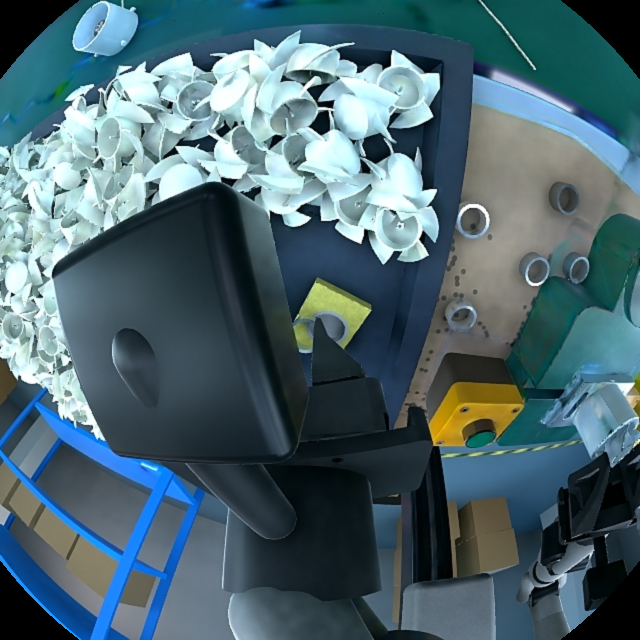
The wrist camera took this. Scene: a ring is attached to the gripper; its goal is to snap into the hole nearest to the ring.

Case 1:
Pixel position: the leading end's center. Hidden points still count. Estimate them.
(307, 331)

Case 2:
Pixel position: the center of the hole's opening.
(327, 329)

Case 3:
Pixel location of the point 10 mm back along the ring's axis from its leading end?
(305, 335)

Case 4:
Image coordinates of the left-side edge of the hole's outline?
(310, 324)

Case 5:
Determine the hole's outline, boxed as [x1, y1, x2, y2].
[310, 313, 344, 343]

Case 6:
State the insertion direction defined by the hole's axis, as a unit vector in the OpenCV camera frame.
[0.13, -0.52, 0.84]

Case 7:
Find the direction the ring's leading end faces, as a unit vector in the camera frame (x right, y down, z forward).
[0.11, -0.20, 0.97]

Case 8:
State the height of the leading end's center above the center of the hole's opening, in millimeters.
8.5 mm

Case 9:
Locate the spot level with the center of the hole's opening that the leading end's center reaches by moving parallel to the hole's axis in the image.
(309, 325)

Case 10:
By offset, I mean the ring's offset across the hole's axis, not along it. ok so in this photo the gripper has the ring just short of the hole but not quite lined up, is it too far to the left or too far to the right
too far to the left

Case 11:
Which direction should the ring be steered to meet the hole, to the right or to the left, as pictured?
It should be steered to the right.

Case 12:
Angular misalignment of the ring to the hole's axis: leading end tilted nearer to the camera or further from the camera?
further

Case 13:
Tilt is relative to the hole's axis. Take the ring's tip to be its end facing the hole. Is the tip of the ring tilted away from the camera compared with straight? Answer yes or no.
yes

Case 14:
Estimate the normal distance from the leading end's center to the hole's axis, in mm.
13.0 mm
